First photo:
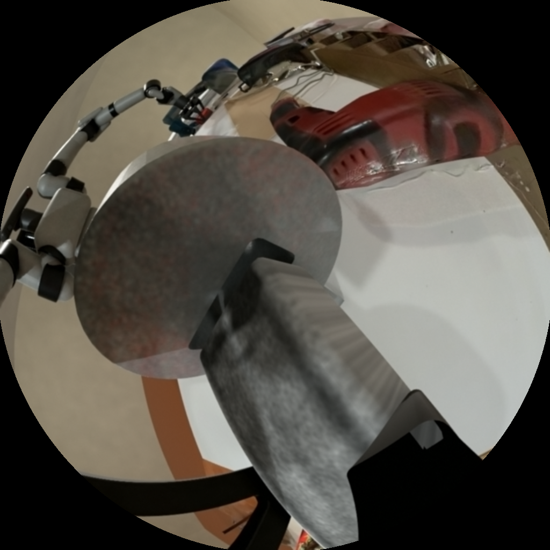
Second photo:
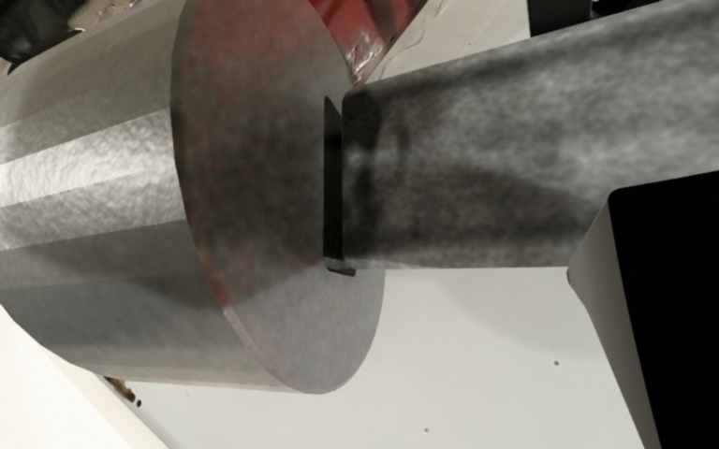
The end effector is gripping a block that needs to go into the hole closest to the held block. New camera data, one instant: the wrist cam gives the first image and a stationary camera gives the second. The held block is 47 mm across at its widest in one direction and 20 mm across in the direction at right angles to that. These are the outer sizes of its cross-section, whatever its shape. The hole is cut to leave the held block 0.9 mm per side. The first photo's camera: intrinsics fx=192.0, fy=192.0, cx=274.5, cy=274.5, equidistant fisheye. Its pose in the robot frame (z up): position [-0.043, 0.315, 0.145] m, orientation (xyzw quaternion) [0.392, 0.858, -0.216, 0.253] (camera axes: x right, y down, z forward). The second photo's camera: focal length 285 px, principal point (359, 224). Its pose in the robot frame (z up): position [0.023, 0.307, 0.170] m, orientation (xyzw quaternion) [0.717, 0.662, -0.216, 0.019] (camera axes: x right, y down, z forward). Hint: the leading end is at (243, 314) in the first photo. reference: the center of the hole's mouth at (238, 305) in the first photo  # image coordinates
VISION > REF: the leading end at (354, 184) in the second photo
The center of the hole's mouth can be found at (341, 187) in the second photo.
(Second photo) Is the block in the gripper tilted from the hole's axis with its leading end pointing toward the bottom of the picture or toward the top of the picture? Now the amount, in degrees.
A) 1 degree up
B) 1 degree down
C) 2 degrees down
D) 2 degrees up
D
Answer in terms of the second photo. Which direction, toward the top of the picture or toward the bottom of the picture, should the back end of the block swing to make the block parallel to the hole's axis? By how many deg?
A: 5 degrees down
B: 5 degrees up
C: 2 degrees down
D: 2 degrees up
D
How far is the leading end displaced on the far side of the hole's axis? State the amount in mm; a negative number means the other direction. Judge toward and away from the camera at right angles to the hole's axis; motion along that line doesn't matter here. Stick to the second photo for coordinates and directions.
-0.5
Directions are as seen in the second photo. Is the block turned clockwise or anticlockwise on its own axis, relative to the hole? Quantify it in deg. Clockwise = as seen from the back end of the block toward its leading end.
Anticlockwise, 7 degrees
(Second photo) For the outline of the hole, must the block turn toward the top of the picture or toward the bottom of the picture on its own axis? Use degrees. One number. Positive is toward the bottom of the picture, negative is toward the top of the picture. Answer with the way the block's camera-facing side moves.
-7
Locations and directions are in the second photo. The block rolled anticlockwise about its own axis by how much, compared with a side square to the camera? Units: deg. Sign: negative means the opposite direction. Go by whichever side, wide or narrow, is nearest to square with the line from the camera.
-19
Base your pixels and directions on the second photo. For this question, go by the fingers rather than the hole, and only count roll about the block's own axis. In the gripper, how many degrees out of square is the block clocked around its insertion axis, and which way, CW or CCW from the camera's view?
7° CCW
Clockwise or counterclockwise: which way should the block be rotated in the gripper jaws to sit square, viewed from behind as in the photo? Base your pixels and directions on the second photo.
Clockwise
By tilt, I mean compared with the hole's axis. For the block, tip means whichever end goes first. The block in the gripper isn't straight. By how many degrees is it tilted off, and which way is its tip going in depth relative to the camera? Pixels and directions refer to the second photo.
4°, tip away from the camera
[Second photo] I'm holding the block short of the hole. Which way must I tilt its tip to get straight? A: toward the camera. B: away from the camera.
A
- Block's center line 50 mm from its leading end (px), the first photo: (332, 454)
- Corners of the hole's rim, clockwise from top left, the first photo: (254, 234), (297, 255), (230, 346), (185, 350)
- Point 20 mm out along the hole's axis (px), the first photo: (270, 352)
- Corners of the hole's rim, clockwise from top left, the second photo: (324, 90), (352, 133), (356, 278), (323, 269)
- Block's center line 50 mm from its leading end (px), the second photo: (571, 154)
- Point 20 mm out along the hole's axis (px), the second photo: (411, 175)
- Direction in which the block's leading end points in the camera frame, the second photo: [-0.92, 0.08, 0.38]
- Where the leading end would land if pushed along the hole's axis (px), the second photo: (340, 186)
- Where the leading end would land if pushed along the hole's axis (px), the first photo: (237, 305)
